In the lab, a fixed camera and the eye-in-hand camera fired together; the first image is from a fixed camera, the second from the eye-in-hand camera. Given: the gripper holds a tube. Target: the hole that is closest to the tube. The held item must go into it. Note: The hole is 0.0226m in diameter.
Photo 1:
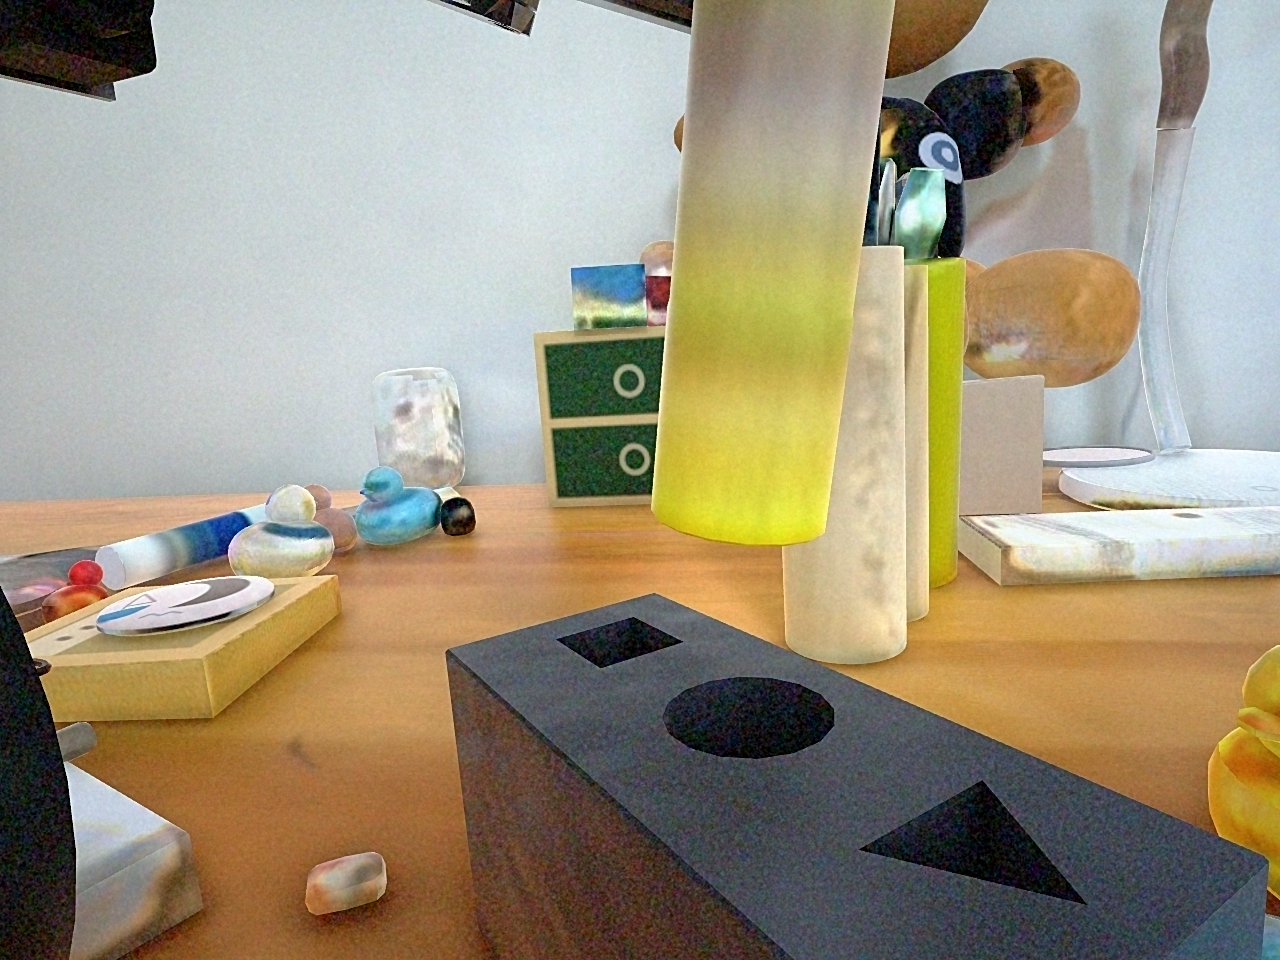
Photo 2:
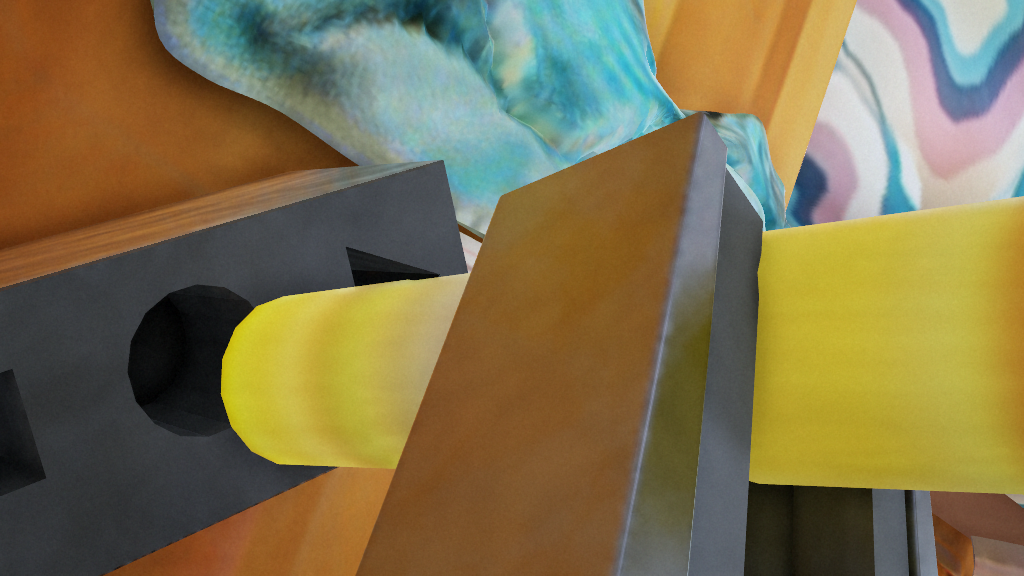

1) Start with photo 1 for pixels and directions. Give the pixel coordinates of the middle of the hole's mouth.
[747, 713]
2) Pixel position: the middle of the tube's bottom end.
[737, 519]
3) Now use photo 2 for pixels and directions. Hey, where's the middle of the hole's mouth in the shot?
[202, 360]
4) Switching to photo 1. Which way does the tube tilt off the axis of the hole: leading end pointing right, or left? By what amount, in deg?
Left, 9 degrees
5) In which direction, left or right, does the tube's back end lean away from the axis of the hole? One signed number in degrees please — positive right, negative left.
9
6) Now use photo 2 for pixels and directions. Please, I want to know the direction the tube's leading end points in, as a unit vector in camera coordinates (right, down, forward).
[-0.71, 0.08, 0.70]
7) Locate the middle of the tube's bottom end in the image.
[292, 380]
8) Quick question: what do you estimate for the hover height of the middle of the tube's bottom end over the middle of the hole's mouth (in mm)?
27 mm
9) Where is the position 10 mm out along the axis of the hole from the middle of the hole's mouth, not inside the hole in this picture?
[233, 367]
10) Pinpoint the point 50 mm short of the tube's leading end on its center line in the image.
[574, 367]
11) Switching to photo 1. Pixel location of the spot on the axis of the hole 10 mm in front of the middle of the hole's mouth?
[744, 643]
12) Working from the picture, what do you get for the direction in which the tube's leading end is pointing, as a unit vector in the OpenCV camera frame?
[-0.07, 0.97, 0.24]
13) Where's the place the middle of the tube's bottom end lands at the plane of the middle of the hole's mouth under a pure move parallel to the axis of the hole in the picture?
[746, 714]
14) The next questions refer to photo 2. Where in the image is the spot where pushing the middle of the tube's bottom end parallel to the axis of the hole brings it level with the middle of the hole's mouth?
[204, 362]
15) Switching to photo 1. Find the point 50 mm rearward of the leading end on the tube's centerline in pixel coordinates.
[783, 95]
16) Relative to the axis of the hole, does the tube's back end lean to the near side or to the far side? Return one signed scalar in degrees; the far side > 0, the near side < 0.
-3
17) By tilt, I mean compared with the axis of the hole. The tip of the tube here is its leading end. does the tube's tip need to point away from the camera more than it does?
no
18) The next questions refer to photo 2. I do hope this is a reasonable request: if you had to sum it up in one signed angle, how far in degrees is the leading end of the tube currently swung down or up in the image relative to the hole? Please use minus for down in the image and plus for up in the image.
-8°
